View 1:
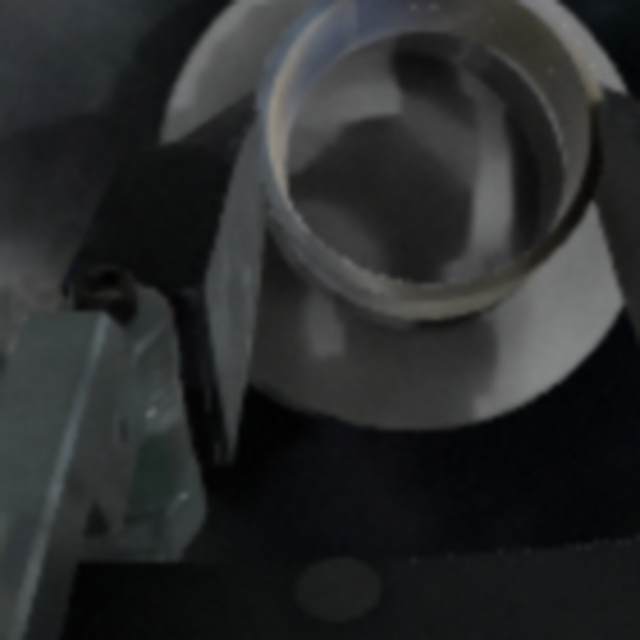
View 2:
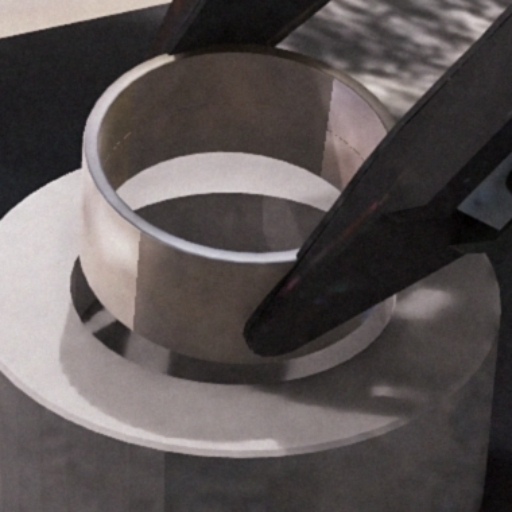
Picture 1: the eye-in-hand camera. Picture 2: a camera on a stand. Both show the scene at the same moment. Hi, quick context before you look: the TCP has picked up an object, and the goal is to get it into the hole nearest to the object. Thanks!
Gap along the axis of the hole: 5.7 mm
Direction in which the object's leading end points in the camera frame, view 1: [0.03, 0.33, 0.95]
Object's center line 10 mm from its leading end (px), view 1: (427, 143)
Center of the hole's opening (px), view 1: (415, 171)
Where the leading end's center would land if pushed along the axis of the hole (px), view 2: (233, 282)
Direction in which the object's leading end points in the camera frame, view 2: [-0.02, 0.73, 0.68]
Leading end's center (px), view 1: (425, 163)
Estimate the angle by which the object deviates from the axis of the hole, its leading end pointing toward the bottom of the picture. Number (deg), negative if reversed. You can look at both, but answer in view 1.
0.8
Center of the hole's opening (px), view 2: (232, 283)
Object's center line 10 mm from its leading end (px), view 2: (239, 198)
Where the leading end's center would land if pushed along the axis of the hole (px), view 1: (417, 172)
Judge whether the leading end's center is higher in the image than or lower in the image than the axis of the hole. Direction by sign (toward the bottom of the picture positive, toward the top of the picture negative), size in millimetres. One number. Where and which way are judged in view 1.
0.2
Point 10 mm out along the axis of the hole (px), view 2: (234, 225)
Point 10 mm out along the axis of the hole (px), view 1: (429, 153)
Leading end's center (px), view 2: (234, 249)
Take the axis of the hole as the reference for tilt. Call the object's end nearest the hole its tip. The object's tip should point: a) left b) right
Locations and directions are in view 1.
a
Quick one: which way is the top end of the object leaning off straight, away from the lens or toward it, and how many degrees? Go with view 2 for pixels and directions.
Toward the lens, 9.5°
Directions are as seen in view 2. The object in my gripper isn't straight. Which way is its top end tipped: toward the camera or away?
Toward the camera.
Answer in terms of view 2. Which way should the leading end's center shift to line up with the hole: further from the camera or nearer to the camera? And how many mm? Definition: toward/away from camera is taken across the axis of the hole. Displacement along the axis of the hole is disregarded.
0.4 mm nearer
